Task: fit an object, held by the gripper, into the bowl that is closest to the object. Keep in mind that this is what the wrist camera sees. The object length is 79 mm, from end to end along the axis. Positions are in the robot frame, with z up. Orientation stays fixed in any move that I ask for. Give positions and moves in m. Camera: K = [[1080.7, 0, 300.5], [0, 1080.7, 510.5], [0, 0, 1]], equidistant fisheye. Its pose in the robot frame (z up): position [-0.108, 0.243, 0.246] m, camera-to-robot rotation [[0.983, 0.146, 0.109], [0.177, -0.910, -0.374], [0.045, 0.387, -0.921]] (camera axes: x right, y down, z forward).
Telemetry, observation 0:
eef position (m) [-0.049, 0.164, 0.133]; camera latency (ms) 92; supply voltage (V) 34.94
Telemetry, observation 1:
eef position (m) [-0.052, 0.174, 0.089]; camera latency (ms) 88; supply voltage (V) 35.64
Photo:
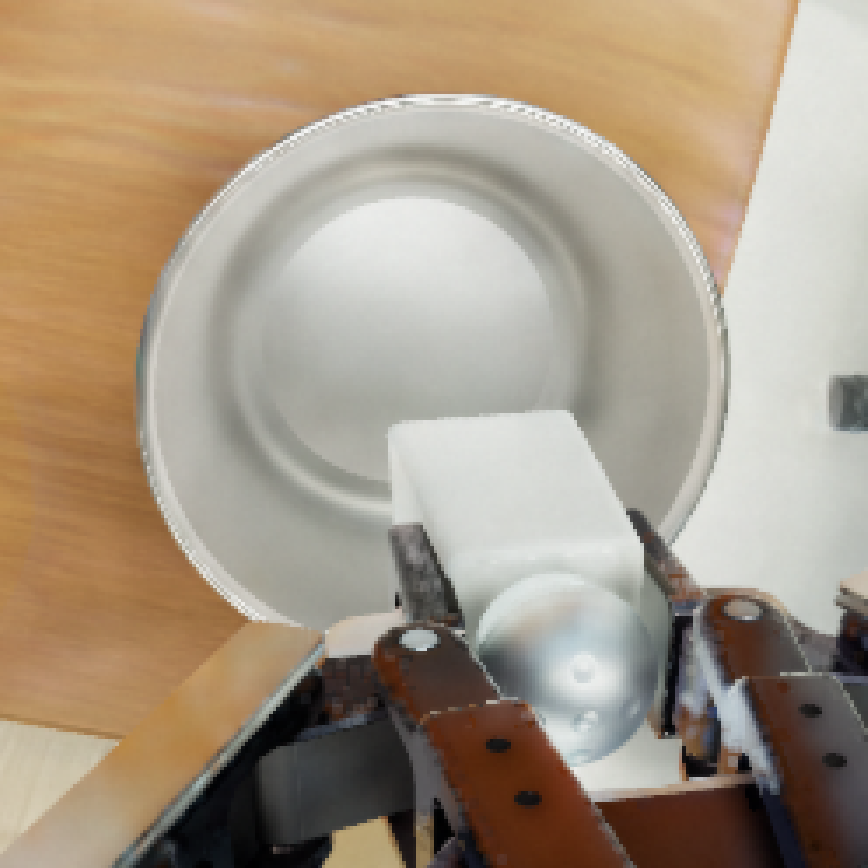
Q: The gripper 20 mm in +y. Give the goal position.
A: [-0.052, 0.194, 0.089]
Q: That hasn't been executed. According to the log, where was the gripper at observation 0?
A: [-0.049, 0.164, 0.133]
